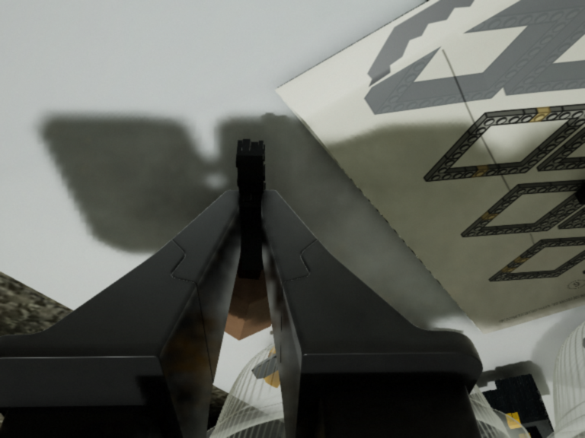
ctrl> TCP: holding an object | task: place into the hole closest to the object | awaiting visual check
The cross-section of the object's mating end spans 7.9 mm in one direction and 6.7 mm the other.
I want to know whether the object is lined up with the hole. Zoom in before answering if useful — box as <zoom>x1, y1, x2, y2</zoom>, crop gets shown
<zoom>210, 170, 330, 290</zoom>
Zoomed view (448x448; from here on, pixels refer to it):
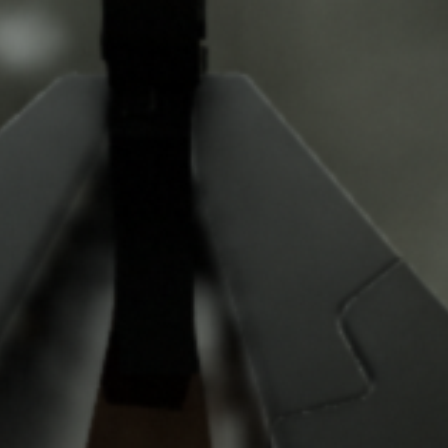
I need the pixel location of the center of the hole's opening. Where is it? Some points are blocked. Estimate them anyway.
[152, 370]
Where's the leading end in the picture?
[163, 345]
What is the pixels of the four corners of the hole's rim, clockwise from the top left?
[103, 329], [202, 339], [201, 412], [99, 402]
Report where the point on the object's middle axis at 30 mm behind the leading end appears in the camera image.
[152, 86]
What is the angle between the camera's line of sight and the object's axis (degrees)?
40°
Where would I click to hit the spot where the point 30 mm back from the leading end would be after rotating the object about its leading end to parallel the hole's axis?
[224, 113]
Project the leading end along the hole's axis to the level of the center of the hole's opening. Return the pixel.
[152, 386]
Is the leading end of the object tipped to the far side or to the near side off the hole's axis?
near side
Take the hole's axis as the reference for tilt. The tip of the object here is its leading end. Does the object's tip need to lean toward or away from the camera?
It needs to lean away from the camera.
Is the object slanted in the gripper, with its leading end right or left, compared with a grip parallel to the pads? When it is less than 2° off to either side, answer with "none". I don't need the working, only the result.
none
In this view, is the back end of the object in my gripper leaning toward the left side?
Yes
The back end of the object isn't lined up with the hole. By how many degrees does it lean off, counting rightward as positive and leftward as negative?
-11°
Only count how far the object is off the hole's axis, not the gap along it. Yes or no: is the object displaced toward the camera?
Yes
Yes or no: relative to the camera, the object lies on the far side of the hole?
No
